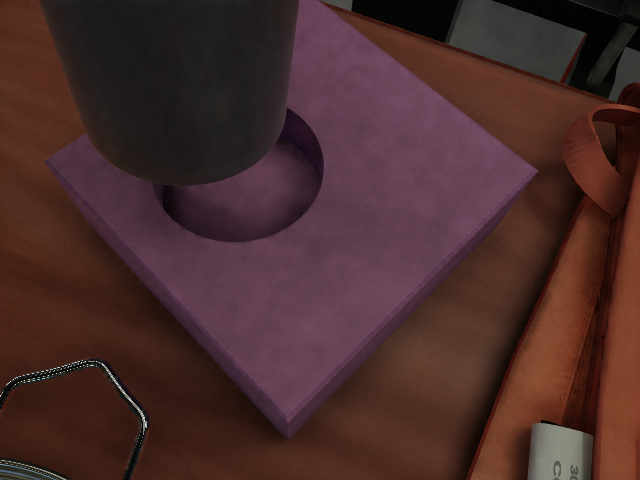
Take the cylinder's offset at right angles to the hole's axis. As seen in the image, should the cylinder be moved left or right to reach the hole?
Right

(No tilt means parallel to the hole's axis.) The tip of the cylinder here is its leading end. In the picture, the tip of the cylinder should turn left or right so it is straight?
right

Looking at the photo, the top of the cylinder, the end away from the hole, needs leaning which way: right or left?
left

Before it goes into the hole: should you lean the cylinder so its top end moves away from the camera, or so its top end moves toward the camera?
toward

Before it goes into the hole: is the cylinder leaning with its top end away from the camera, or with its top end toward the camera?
away
